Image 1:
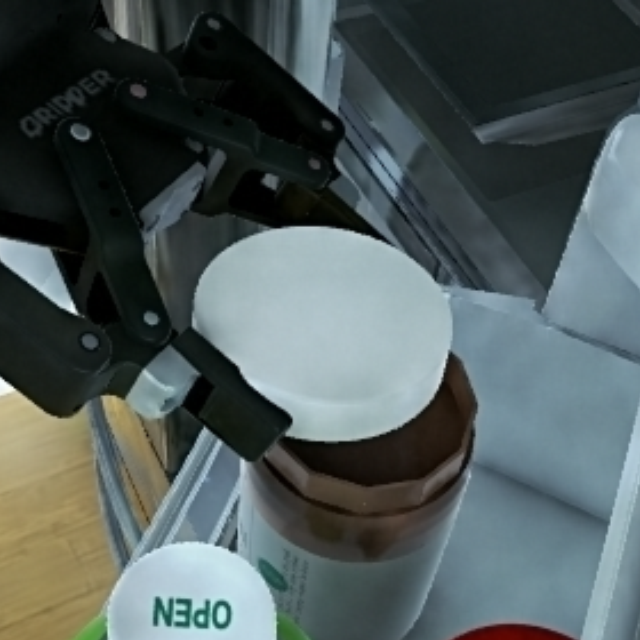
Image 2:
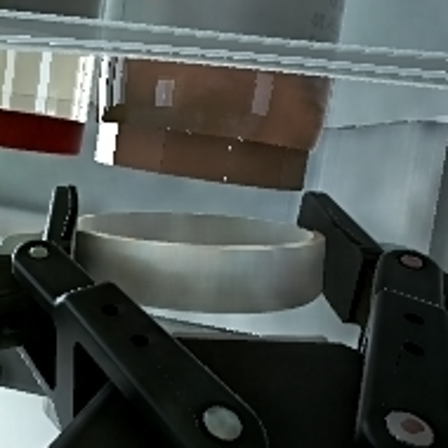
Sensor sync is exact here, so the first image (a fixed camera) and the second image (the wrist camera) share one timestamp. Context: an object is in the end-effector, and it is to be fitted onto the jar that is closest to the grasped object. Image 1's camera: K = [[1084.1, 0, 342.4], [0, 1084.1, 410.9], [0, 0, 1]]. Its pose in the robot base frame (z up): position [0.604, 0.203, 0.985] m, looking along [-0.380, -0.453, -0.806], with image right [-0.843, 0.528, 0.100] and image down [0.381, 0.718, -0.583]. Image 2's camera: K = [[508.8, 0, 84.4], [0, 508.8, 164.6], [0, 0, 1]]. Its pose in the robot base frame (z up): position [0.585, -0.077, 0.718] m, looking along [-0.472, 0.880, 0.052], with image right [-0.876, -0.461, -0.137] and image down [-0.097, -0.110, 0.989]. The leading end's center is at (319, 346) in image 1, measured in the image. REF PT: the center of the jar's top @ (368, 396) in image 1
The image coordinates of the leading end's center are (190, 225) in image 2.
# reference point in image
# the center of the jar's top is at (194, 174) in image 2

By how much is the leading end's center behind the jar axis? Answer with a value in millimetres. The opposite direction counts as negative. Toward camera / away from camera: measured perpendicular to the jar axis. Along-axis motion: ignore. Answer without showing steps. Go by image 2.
-17.2
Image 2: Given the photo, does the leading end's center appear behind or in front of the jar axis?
In front
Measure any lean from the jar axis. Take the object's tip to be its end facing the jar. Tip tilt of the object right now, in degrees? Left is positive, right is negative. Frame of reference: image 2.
+7°
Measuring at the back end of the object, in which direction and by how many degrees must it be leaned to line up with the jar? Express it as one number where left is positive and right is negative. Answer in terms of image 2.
+7°
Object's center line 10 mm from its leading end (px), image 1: (323, 321)
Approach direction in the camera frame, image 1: [-0.10, 0.58, 0.81]
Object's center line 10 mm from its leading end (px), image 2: (189, 258)
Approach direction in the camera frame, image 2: [0.14, -0.99, -0.05]
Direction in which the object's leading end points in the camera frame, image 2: [0.03, -1.00, -0.02]
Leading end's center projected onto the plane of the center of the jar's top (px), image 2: (197, 176)
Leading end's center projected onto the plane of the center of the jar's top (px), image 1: (315, 377)
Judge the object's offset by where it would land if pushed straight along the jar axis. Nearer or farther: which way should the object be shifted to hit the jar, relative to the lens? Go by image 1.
Nearer
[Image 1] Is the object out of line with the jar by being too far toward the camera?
No
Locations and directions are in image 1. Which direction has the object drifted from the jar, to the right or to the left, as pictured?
It has drifted to the left.
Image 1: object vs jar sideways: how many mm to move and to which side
16.8 mm, right
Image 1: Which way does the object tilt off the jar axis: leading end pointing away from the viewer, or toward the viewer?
Toward
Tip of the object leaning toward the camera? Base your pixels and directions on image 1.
Yes
